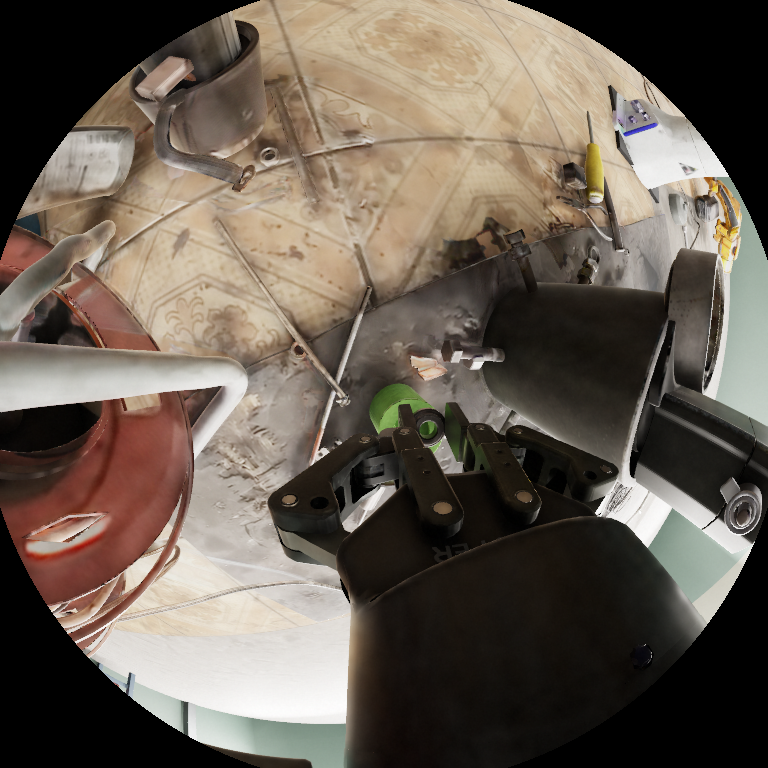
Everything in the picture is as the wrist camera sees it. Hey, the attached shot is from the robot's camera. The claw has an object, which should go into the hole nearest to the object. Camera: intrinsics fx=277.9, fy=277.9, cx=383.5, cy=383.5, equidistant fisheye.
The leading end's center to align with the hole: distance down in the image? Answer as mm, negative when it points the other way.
5.8

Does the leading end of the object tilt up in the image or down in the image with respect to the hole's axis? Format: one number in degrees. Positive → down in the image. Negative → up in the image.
-4
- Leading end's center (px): [425, 426]
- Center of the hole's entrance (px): [411, 431]
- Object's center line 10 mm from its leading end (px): [428, 430]
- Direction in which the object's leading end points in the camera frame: [-0.02, -0.07, 1.00]
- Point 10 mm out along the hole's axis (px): [412, 434]
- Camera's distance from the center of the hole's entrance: 19.4 cm

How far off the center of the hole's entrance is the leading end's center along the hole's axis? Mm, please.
Can't tell exactly when looking along the axis: about 0 to 18 mm. A look from the side would help.
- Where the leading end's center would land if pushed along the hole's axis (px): [423, 423]
